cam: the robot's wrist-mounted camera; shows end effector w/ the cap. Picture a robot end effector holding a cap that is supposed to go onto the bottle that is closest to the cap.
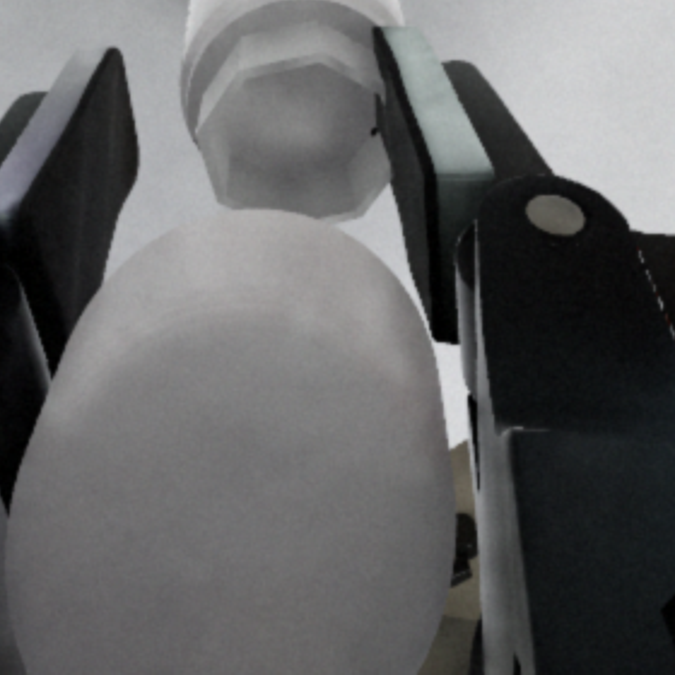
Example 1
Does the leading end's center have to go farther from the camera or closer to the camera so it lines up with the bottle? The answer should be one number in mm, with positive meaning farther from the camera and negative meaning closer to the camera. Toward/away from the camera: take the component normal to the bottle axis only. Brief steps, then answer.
Leading end at [247, 417], bottle at [302, 147]
Gap along the axis ≈ 34.3 mm
Pushed straight on, it lands at [256, 168]
Its miss has a component of 18.9 px farther from the camera
Scale that way ≈ 6.44 px/mm
Offset = 18.9 / 6.44 = 2.9 mm
So: -2.9

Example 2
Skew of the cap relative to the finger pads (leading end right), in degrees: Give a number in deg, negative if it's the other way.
0

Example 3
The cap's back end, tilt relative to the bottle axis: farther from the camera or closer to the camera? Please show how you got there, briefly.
If it were straight, the cap would be seen about 53° from end-on
It's seen about 29° from end-on
Its back end leans 53 - 29 = 24° closer to the camera, so its leading end points farther from the camera
So: closer
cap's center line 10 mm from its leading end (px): [239, 503]
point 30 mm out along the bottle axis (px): [318, 342]
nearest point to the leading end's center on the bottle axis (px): [322, 387]
